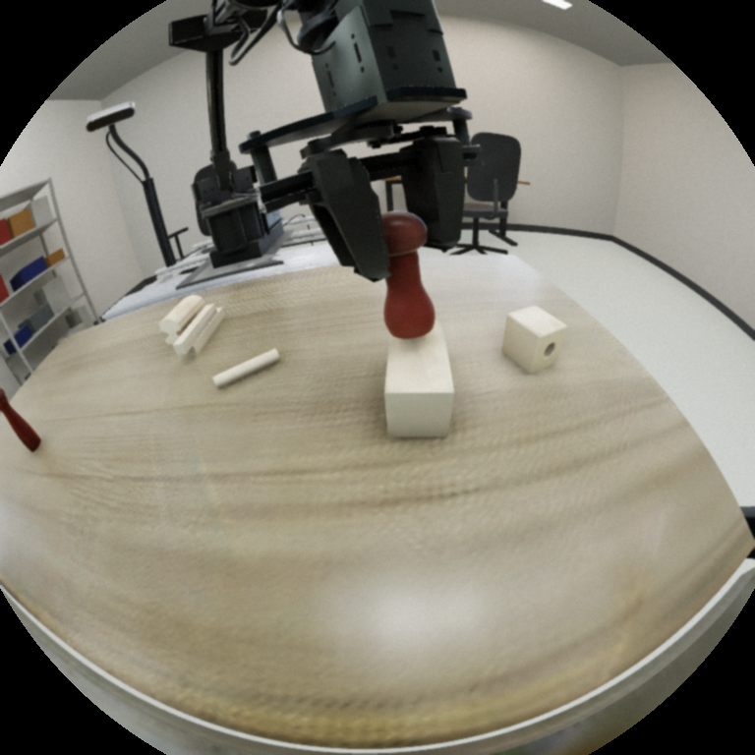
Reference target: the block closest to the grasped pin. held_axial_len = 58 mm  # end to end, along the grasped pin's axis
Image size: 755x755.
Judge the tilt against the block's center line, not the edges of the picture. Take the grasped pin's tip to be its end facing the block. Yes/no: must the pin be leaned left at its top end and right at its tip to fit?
no
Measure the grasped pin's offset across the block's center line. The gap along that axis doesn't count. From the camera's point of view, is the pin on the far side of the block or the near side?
The far side
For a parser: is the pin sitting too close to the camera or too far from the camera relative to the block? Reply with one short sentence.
It is too far from the camera.
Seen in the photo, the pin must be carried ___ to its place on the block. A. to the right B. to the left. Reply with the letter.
A
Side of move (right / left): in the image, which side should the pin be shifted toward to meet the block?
Right
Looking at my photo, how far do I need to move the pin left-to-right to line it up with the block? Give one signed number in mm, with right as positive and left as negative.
+3.1 mm
